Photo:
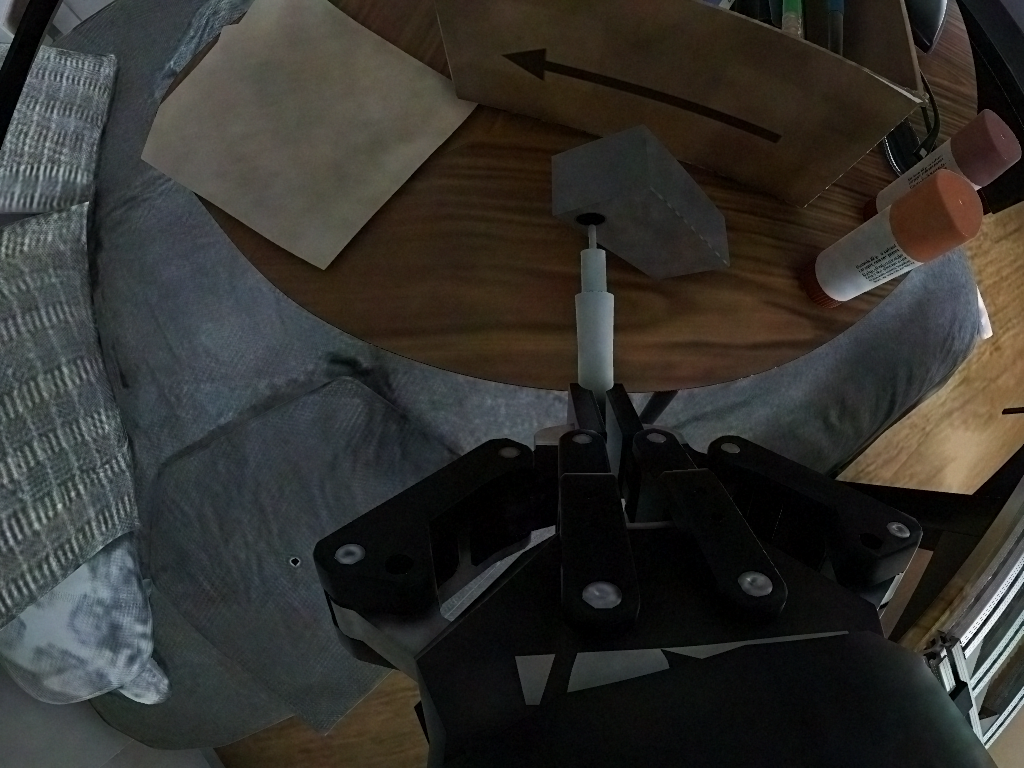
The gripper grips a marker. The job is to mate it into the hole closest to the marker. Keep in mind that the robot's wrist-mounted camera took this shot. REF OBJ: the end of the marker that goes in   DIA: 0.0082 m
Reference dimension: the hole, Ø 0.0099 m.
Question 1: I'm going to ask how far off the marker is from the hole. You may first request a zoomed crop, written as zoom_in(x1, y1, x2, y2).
zoom_in(510, 170, 650, 310)
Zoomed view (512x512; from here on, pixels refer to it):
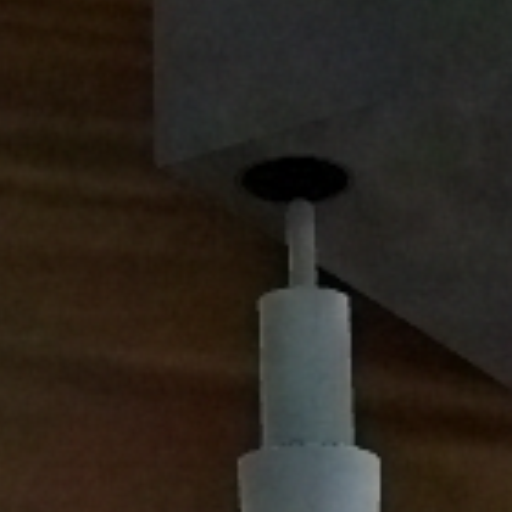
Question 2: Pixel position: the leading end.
(299, 198)
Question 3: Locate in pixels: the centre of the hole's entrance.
(294, 180)
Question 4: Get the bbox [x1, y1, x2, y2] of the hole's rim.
[241, 157, 347, 202]
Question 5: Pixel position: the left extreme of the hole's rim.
(241, 182)
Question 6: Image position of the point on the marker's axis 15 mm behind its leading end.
(305, 351)
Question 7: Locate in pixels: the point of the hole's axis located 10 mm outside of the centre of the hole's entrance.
(298, 278)
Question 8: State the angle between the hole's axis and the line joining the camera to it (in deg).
65°
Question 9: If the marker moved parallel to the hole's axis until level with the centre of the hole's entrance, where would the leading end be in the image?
(299, 188)
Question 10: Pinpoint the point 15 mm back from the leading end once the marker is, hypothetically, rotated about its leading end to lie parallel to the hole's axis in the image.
(304, 347)
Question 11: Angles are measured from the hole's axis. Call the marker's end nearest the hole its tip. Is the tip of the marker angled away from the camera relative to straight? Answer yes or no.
no
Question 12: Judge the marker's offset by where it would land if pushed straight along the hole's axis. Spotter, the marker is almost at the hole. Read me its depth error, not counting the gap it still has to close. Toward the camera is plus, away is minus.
-1.8 mm
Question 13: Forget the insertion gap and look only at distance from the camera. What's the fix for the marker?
Move it toward the camera.
